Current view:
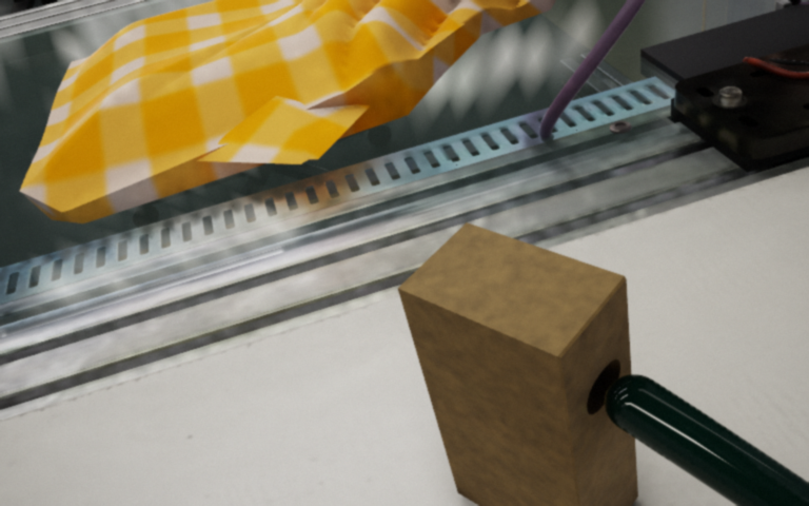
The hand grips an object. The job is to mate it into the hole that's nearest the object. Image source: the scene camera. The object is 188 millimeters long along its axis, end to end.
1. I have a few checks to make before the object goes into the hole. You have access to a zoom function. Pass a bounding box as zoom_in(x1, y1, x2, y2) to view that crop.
zoom_in(499, 196, 809, 506)
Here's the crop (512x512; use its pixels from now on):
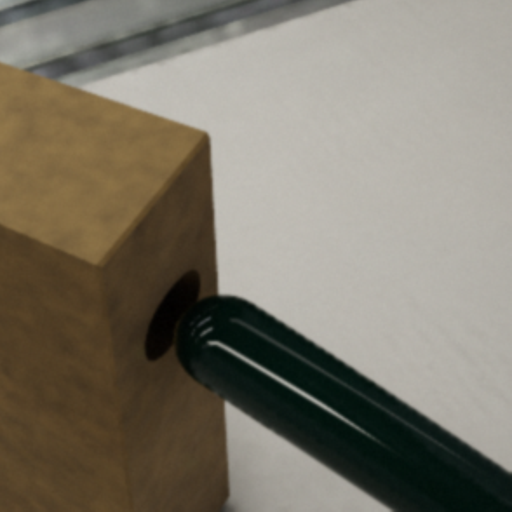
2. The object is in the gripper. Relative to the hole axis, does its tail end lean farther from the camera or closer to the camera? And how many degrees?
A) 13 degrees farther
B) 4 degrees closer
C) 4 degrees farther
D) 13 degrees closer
C
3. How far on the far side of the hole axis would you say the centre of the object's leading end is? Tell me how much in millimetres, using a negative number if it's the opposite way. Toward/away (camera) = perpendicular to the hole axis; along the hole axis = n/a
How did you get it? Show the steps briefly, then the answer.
Leading end at (185, 315), hole at (173, 315)
Gap along the axis ≈ 1.7 mm
Pushed straight in, it lands at (175, 311)
Its miss has a component of 0.5 px farther from the camera
Scale that way ≈ 2.56 px/mm
Offset = 0.5 / 2.56 = 0.2 mm
=> 0.2
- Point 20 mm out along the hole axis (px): (304, 372)
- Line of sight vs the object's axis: 74 degrees
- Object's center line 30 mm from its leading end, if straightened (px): (390, 404)
